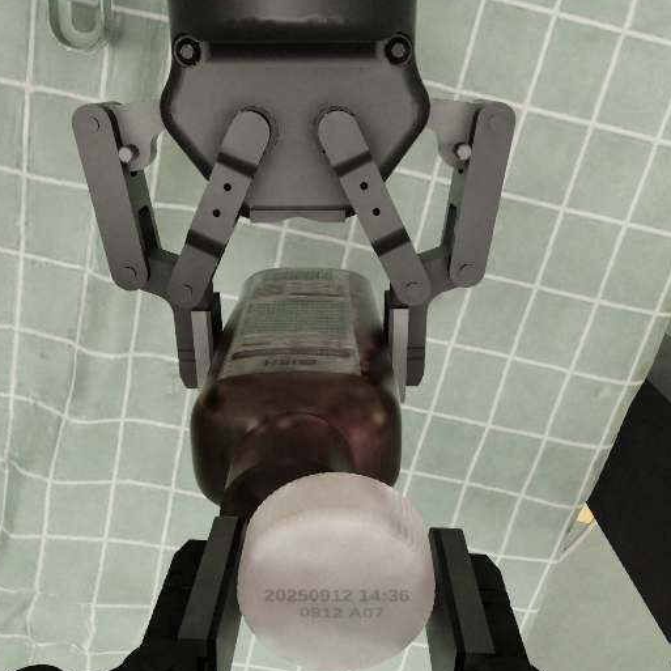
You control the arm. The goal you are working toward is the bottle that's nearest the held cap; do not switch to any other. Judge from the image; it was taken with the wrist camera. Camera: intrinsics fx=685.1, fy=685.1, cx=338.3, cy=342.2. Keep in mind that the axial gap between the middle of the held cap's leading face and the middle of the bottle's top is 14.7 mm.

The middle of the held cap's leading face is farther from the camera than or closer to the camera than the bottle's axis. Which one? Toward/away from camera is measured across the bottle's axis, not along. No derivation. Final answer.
closer

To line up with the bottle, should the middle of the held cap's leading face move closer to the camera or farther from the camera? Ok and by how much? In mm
3 mm farther

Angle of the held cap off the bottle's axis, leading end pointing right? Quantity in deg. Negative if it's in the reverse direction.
1

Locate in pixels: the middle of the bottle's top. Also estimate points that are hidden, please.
(289,519)

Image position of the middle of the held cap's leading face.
(336,550)

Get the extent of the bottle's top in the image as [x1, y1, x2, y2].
[219, 457, 360, 575]

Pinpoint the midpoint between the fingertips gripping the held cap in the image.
(336,571)

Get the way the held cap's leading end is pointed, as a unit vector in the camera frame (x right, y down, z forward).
[0.01, -0.37, 0.93]

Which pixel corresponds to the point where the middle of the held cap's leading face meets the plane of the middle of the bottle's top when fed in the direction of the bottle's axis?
(336,511)

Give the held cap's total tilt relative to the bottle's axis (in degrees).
1
